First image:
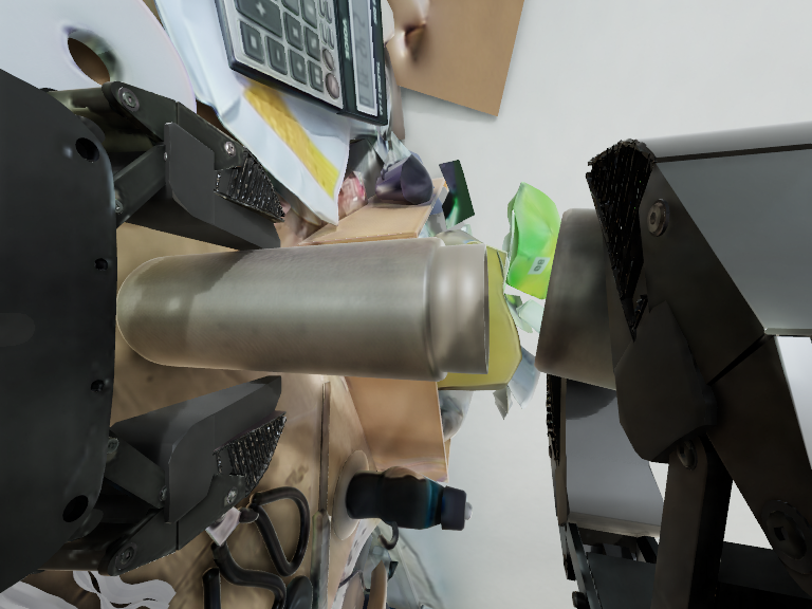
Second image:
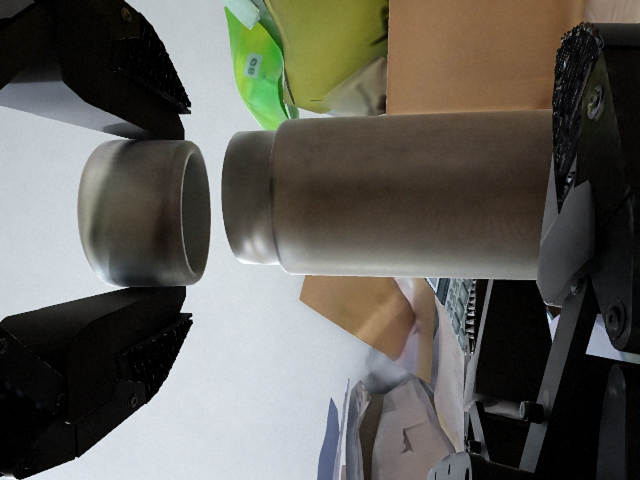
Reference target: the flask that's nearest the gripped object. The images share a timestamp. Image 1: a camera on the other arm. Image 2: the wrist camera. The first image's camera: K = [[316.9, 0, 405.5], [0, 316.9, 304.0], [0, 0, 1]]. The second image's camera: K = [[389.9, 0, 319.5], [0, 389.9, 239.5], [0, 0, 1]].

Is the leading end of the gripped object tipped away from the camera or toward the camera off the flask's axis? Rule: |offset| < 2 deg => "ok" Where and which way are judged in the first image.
Away
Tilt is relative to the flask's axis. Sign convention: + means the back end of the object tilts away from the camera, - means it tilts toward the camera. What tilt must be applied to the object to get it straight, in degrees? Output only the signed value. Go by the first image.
+8.2
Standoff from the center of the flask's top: 23.3 mm
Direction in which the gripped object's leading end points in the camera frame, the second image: [1.00, 0.00, 0.09]
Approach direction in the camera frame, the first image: [-0.96, 0.02, 0.29]
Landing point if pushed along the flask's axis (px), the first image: (486, 292)
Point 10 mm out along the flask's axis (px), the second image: (222, 199)
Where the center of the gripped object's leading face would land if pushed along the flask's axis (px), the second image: (249, 213)
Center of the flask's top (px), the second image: (245, 198)
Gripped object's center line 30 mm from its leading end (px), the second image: (126, 213)
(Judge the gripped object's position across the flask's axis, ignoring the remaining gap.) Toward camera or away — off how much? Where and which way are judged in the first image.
1.9 mm toward the camera.
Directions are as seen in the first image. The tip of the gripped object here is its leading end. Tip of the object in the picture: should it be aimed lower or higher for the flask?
lower
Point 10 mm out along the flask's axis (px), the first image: (512, 309)
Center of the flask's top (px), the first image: (487, 309)
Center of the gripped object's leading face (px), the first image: (548, 291)
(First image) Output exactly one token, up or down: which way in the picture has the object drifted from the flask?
up
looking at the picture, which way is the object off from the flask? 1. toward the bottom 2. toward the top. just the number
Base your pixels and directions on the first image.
2
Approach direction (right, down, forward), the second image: [0.99, 0.00, -0.15]
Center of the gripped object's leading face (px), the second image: (197, 213)
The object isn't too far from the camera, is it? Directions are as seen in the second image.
Yes, it is.
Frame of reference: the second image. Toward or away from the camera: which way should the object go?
Toward the camera
